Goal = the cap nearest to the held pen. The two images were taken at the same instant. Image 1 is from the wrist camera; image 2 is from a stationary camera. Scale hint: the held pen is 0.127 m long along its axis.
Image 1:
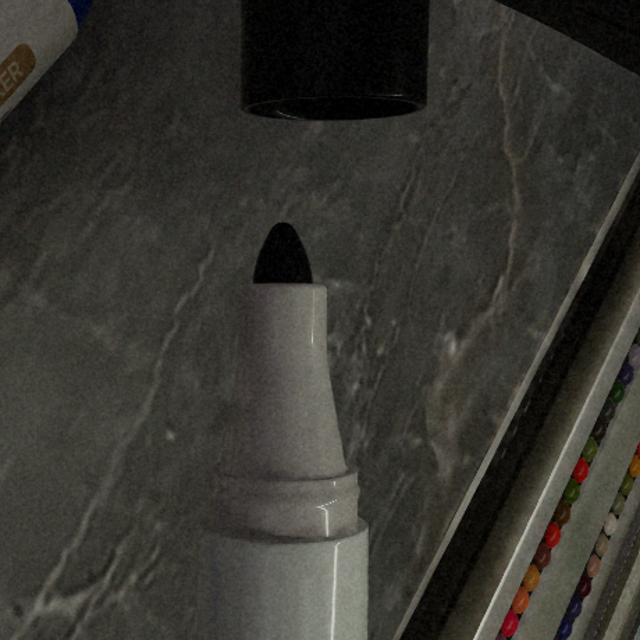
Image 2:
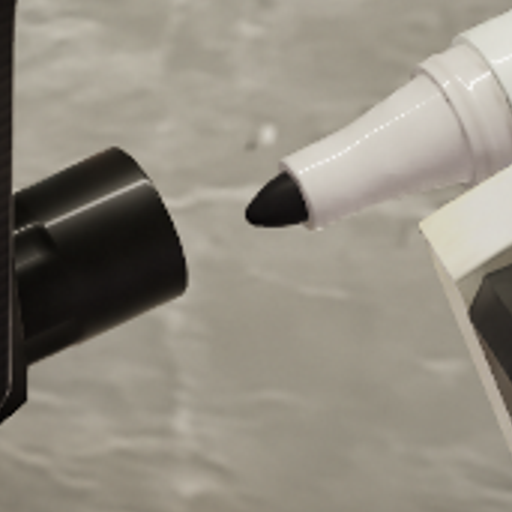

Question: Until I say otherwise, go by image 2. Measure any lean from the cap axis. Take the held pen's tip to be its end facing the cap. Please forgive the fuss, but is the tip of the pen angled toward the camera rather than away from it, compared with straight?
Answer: No
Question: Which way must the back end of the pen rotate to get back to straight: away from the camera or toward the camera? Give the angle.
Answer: Away from the camera, 4°
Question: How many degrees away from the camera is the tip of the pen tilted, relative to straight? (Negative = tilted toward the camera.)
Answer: 4°
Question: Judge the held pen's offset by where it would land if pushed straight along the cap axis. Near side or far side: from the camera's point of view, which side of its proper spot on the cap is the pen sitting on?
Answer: Far side
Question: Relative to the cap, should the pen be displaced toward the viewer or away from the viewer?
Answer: Toward the viewer
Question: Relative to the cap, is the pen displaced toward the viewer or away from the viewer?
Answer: Away from the viewer
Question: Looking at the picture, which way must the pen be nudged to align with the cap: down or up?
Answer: Up
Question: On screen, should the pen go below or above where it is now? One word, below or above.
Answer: above
